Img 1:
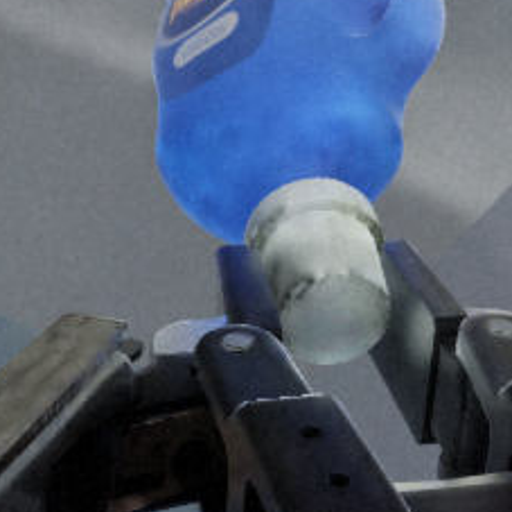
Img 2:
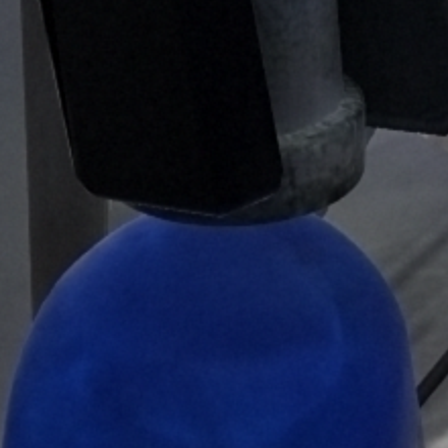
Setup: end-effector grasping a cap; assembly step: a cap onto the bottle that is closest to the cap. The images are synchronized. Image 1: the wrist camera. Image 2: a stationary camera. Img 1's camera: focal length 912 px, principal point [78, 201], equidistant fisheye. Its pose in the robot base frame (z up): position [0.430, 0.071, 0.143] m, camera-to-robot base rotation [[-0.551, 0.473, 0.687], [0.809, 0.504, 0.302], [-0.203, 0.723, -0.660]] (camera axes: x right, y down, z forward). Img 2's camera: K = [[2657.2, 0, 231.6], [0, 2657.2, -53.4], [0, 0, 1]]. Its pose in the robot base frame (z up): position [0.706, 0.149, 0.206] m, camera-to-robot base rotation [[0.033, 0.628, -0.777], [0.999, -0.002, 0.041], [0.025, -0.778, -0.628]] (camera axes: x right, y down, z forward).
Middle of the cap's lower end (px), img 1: [311, 236]
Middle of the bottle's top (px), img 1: [282, 219]
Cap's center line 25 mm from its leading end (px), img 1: [334, 322]
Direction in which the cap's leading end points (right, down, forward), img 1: [0.05, -0.52, 0.85]
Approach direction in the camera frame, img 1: [0.20, -0.72, 0.66]
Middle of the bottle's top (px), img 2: [217, 276]
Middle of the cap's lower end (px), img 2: [232, 168]
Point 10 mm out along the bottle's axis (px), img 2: [219, 200]
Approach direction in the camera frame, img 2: [-0.02, 0.78, 0.63]
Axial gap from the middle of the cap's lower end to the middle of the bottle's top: 8 mm
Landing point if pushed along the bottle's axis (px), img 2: [230, 225]
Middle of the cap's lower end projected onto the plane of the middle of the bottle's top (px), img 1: [312, 206]
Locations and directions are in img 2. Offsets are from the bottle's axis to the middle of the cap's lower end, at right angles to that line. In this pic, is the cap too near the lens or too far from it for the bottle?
Too far
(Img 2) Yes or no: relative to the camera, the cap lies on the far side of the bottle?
Yes
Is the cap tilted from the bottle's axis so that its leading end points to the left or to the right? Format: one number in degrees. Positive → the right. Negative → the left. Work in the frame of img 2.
3
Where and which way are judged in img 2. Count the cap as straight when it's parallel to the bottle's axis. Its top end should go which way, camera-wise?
Toward the camera.
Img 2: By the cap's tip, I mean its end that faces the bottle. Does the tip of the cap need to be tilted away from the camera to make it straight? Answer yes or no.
yes
